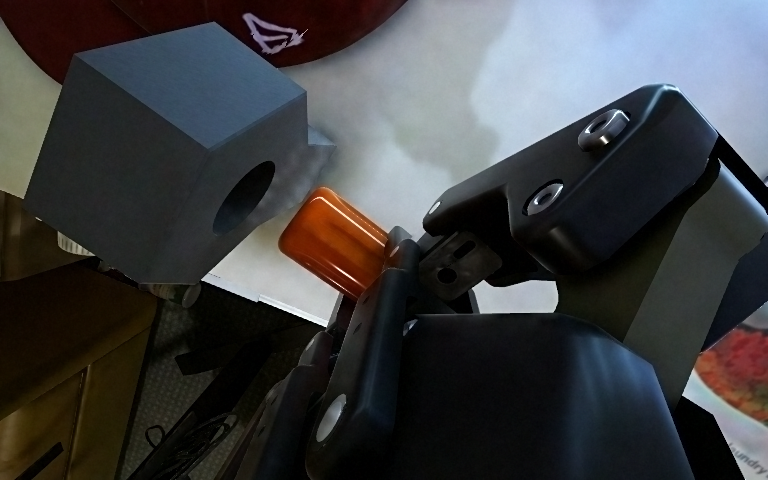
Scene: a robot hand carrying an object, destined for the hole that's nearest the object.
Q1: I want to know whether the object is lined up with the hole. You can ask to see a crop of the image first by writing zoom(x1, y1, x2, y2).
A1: zoom(140, 60, 430, 350)
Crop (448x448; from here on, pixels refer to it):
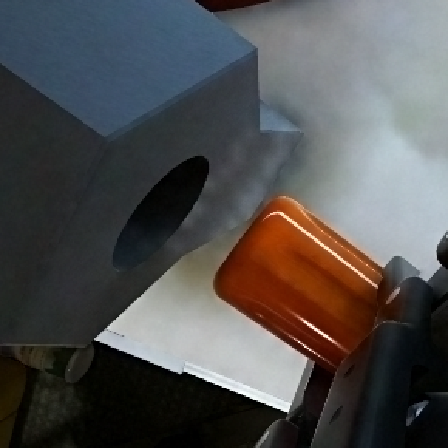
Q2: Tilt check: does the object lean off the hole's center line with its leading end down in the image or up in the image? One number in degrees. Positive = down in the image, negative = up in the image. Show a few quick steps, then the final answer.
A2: Leading end at [242, 238]
30 mm back along its center line: [338, 306]
If it were straight, that would be at [340, 307]
The difference has a component of 0.3 px down in the image
At about 3.86 px/mm, that's 0.3 / 3.86 = 0.1 mm
Its tail end leans asin(0.1 / 30) = 0° that way
Answer: 0
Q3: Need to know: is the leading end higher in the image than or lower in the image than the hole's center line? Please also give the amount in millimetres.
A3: 6.2 mm higher
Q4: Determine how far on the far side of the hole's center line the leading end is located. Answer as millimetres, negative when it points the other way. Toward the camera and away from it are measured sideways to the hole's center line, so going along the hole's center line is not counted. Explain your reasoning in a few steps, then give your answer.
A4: Leading end at [242, 238], hole at [163, 214]
Gap along the axis ≈ 15.9 mm
Pushed straight in, it lands at [189, 200]
Its miss has a component of 11.6 px away from the camera
Scale that way ≈ 1.28 px/mm
Offset = 11.6 / 1.28 = 9.1 mm
Answer: 9.1
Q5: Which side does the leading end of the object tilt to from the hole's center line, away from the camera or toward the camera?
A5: toward
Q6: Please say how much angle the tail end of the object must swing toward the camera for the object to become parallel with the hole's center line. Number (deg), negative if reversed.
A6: 7
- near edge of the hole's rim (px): [141, 201]
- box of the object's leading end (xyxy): [207, 193, 276, 283]
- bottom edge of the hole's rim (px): [119, 271]
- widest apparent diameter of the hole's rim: 144 px
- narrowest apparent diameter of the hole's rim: 45 px
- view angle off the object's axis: 88°
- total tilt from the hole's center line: 7°
